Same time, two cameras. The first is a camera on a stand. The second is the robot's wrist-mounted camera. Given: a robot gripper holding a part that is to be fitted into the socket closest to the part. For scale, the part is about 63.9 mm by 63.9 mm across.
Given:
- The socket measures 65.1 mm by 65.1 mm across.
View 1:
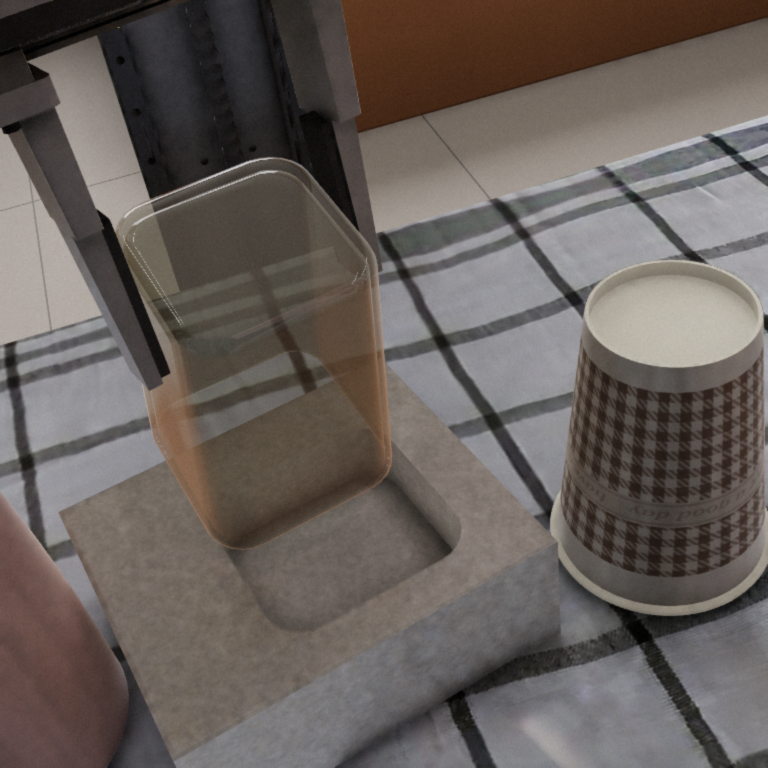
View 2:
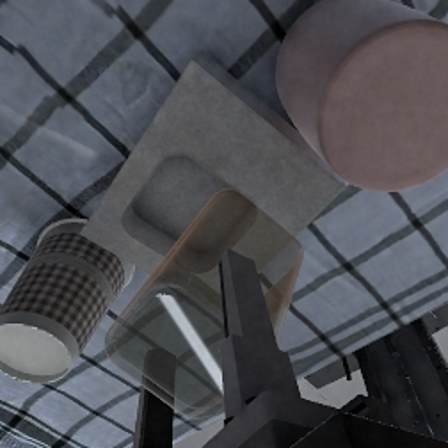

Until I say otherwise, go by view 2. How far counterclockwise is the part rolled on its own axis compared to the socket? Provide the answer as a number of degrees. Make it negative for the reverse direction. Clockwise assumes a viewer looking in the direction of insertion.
1
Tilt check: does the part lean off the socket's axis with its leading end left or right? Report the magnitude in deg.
Right, 13°
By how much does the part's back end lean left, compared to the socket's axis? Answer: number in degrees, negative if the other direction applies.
13
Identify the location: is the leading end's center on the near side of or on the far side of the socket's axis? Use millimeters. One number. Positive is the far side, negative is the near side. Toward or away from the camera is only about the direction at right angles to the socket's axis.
13.0
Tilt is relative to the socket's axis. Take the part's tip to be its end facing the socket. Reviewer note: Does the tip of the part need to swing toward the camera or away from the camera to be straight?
The tip needs to swing 6° toward the camera.
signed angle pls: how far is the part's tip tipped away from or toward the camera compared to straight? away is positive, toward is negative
+6°
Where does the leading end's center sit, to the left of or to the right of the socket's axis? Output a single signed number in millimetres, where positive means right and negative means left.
30.8
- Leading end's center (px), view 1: (270, 442)
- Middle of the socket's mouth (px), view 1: (332, 521)
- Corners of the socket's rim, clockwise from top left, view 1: (196, 504), (371, 417), (478, 538), (284, 647)
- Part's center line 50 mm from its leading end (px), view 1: (257, 345)
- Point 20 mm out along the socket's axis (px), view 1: (321, 477)
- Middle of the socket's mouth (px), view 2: (189, 218)
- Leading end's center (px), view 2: (236, 253)
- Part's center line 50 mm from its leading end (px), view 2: (213, 297)
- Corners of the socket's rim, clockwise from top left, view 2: (171, 142), (266, 210), (202, 280), (113, 226)
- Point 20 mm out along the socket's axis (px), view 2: (184, 236)
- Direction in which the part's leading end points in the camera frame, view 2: [0.20, -0.41, 0.89]
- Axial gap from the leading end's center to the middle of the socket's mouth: 9.5 mm
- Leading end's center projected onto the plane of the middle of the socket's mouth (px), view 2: (236, 244)
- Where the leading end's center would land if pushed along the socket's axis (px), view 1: (276, 462)
